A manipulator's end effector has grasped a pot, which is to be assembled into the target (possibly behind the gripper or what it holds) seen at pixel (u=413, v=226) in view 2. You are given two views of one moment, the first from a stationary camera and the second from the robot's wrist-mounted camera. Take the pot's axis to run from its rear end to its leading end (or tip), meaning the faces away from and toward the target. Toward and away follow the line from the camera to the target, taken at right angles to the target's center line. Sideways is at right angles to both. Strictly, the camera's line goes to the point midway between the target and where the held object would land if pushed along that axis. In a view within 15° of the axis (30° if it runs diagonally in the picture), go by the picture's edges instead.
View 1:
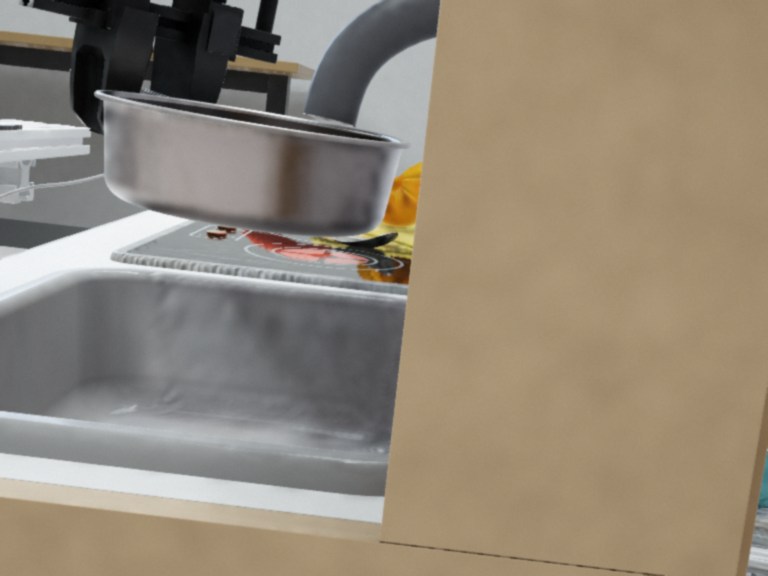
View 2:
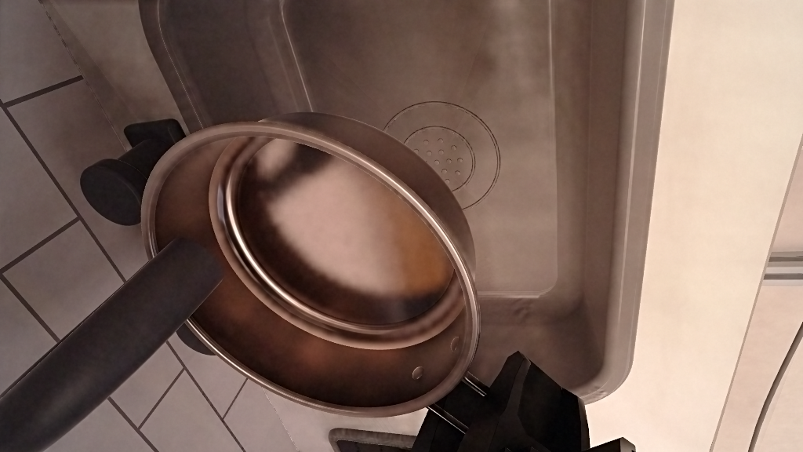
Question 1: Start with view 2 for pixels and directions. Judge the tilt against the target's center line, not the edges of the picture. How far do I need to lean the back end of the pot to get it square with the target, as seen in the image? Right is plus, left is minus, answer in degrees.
3°
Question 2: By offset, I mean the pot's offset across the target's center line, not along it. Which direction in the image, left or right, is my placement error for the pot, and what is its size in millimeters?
Left, 21.7 mm
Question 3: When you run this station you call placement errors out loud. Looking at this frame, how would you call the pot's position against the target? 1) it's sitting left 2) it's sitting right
1
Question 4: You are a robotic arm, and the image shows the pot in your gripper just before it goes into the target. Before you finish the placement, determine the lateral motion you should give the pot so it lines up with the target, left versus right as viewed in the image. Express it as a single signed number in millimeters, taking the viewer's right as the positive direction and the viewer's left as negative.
+21.7 mm
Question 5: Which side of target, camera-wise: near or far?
Near.
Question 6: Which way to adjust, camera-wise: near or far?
Far.
